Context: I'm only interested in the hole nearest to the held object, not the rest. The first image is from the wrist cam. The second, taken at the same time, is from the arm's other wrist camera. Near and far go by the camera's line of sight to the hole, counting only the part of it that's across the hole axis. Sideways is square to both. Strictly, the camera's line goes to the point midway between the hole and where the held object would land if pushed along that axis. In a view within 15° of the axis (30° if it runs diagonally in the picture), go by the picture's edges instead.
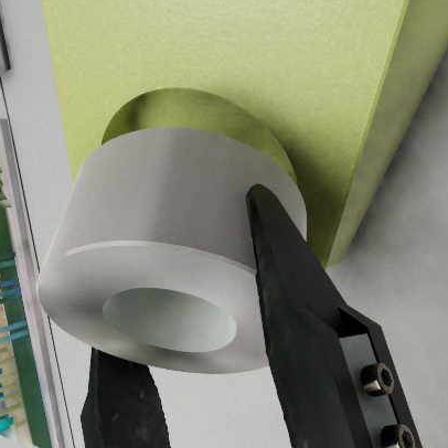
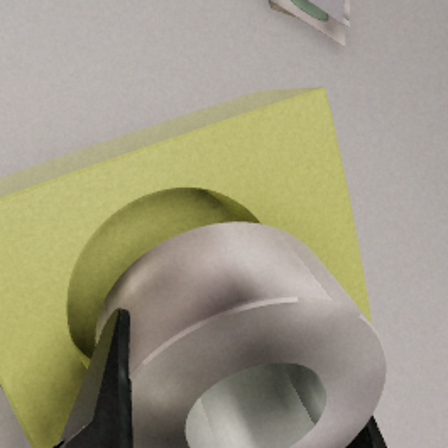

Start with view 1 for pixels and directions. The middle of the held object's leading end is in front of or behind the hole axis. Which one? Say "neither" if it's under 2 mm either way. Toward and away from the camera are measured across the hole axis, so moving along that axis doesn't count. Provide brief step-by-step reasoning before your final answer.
View 1: leading end at (189, 217), hole at (194, 192)
View 2: leading end at (217, 329), hole at (180, 301)
Let g be the gap along the axis, d the offset away from view 1's camera, and s the offset to the right in view 1
s ≈ 2.7 mm
In view 1 it looks 6.4 mm out along the axis: 0.64 g + 0.77 d - 0.01 s = 6.4
In view 2 it looks 11.9 mm out along the axis: 0.47 g - 0.72 d + 0.51 s = 11.9
Solving: g = 15.5 mm, d = -4.5 mm
=> in front

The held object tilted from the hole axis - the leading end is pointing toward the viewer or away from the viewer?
toward

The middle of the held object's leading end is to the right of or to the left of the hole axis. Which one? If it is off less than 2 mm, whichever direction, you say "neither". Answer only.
right
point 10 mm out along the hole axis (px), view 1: (181, 210)
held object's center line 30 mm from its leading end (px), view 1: (171, 313)
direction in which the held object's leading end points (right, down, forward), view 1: [0.12, -0.82, 0.55]
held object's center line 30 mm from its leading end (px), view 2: (254, 409)
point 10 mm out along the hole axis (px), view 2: (194, 312)
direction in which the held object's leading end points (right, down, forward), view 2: [-0.21, -0.38, 0.90]
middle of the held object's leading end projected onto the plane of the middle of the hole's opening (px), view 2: (194, 310)
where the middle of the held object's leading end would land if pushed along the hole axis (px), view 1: (208, 187)

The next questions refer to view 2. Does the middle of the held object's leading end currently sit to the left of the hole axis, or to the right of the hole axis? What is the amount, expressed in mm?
right, 4.2 mm

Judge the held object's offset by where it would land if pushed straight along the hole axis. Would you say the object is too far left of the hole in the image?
No

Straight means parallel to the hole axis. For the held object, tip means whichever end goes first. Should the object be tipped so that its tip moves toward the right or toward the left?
Its tip should move toward the left.

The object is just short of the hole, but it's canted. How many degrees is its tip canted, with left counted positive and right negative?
-8°
